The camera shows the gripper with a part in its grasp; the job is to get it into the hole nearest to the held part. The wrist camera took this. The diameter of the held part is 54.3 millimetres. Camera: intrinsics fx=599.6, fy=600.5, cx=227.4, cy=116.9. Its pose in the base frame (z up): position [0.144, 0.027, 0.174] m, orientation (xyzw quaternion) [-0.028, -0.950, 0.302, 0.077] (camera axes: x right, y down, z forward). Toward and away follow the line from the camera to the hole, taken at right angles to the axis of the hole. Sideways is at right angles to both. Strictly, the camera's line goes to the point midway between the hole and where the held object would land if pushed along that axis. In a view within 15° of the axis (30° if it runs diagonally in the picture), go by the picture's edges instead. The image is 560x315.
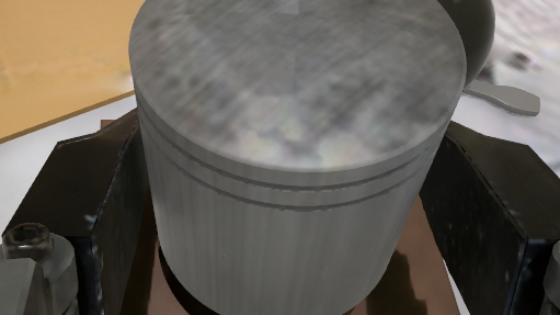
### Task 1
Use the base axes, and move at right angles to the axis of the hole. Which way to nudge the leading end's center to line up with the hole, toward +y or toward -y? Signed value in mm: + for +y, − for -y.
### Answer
-2.4
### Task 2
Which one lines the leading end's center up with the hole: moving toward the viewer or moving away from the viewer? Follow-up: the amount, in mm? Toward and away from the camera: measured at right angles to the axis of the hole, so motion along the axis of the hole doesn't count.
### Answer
2.9 mm away
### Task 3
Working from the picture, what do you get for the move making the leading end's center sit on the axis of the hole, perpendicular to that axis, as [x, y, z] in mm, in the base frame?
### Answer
[-1.6, -2.4, 0.0]
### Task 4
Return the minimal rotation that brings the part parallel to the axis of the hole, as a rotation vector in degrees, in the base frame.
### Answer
[-6, -7, 0]
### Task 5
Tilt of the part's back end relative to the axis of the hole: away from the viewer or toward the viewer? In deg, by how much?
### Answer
2.1° away
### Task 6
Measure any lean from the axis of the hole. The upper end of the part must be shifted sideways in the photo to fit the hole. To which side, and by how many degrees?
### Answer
Right, 8.8°
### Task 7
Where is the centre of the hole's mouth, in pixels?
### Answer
(264, 239)
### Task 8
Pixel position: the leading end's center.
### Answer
(275, 213)
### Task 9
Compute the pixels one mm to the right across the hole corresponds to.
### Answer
3.9
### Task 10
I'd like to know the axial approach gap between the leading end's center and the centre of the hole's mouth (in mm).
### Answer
20.0
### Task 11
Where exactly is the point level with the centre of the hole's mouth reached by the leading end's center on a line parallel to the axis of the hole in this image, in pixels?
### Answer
(259, 248)
